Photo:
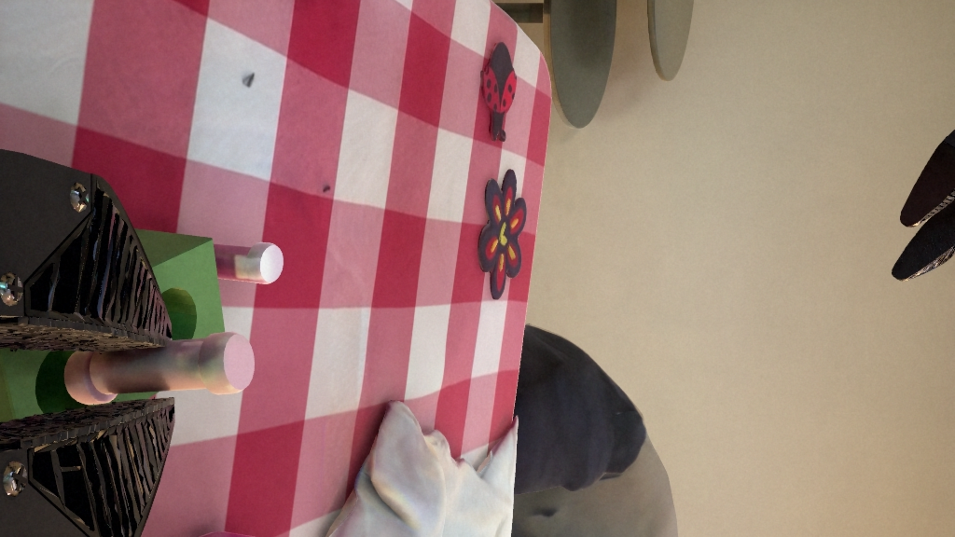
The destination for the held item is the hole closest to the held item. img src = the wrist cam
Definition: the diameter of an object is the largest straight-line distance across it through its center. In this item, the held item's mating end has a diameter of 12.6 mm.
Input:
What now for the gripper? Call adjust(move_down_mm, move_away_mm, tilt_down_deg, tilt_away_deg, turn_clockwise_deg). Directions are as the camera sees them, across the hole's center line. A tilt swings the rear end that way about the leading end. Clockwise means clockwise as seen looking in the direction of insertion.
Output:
adjust(1.5, 0.2, 13, -1, 0)
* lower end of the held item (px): (83, 375)
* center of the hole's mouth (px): (69, 380)
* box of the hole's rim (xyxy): [35, 339, 101, 421]
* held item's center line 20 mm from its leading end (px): (160, 369)
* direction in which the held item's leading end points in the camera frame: [-0.95, 0.10, 0.31]
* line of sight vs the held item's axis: 48°
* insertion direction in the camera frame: [-0.92, -0.11, 0.38]
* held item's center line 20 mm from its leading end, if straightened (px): (155, 390)
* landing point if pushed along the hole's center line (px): (70, 373)
